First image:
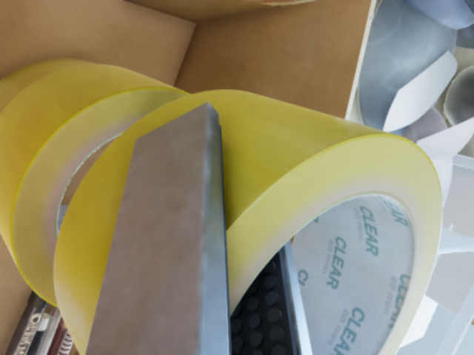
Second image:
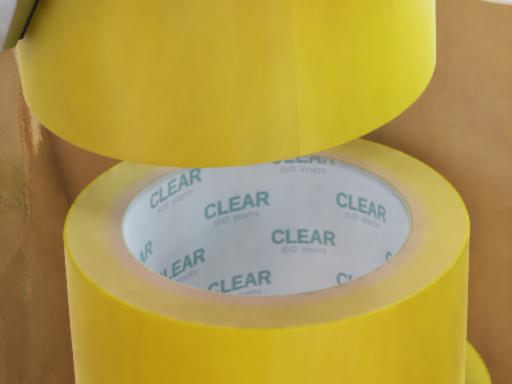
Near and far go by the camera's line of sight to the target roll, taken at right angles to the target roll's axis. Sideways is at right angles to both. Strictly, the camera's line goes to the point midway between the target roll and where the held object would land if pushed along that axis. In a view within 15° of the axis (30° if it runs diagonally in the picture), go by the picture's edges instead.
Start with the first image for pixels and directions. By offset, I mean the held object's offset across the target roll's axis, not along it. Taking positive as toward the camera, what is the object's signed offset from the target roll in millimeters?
+6 mm
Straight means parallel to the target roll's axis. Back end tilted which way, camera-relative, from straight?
Toward the camera.
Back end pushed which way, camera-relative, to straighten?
Away from the camera.
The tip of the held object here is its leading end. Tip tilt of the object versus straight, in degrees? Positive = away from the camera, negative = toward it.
+3°
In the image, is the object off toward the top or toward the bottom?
Top
